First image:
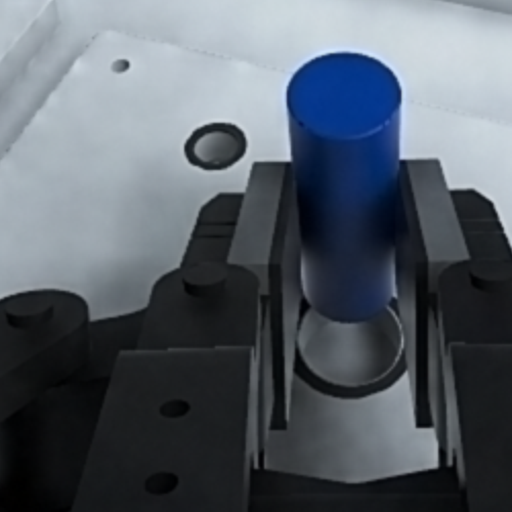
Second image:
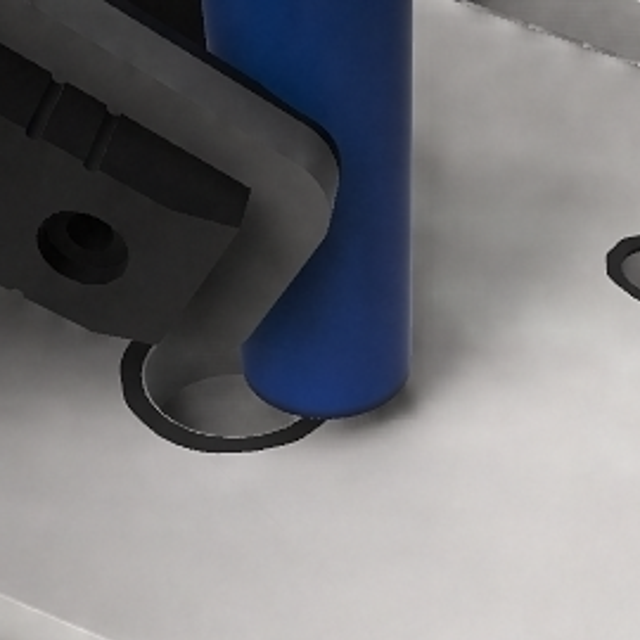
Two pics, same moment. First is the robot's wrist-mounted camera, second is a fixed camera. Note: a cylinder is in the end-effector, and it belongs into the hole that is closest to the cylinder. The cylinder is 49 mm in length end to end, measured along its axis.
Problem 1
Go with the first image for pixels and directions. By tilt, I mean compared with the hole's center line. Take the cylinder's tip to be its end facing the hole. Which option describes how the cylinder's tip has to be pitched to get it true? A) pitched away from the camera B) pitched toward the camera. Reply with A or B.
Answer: B

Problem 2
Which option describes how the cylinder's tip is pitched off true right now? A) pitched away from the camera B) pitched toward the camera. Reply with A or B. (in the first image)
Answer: A
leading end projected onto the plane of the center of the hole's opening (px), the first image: (349, 290)
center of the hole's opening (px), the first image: (350, 337)
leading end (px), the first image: (349, 281)

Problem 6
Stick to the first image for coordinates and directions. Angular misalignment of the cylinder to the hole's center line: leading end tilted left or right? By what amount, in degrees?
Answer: right, 1°

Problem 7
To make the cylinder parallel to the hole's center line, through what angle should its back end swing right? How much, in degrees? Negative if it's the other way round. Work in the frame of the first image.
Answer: 1
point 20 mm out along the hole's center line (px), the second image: (227, 202)
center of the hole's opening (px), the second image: (234, 373)
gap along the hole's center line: 2.6 mm
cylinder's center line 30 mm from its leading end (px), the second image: (312, 84)
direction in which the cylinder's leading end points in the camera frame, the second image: [-0.10, 0.66, 0.75]

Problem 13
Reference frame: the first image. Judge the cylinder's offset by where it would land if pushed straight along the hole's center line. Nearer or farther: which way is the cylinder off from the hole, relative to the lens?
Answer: Farther

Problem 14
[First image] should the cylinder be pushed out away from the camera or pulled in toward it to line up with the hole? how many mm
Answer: pulled in toward the camera, 8.9 mm
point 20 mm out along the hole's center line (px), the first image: (350, 265)
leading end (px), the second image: (327, 366)
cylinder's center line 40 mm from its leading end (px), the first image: (344, 133)
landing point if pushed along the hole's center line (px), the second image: (327, 385)
